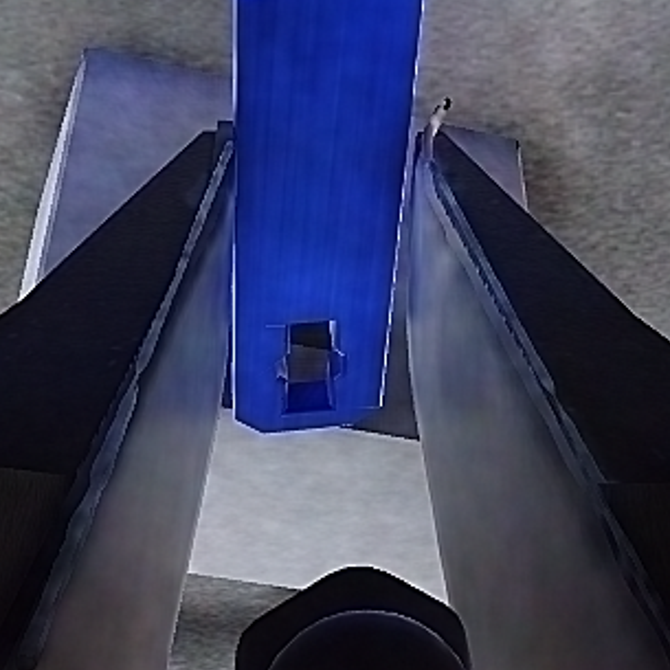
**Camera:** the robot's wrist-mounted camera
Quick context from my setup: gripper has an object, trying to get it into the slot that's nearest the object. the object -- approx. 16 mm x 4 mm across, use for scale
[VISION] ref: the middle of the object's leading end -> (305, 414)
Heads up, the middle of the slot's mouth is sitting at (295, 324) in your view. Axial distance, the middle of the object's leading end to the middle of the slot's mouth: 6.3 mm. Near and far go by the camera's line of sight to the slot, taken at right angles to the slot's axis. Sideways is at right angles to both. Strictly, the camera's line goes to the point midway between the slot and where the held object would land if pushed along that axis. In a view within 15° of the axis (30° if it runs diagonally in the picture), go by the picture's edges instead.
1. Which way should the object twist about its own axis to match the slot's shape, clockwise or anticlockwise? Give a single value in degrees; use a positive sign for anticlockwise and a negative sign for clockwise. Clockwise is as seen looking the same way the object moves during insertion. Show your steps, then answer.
Across its leading end, its midline runs from (246, 420) to (364, 409)
Matched to the slot, that would run from (246, 413) to (364, 415)
So it's rolled about 7° anticlockwise
Answer: -7
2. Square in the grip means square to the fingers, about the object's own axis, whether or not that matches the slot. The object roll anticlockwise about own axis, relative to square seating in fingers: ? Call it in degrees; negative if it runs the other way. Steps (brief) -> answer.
Across its leading end, its midline runs from (246, 420) to (364, 409)
Square in the fingers, that would run from (246, 413) to (364, 415)
So it's rolled about 7° anticlockwise
Answer: 7
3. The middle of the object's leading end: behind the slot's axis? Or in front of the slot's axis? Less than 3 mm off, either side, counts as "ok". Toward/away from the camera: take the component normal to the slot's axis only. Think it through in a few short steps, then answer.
Leading end at (305, 414), slot at (295, 324)
Gap along the axis ≈ 6.3 mm
Pushed straight in, it lands at (289, 445)
Its miss has a component of 109.5 px toward the viewer
Scale that way ≈ 7.27 px/mm
Offset = 109.5 / 7.27 = 15.1 mm
Answer: in front
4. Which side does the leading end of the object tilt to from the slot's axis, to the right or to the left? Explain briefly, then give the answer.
Leading end at (305, 414)
50 mm back along its center line: (323, 86)
If it were straight, that would be at (462, 109)
The difference has a component of 134.0 px to the left
At about 11.11 px/mm, that's 134.0 / 11.11 = 12.1 mm
Its back end leans asin(12.1 / 50) = 14° that way, so its leading end points to the right
Answer: right
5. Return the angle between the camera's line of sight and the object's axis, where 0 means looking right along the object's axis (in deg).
33
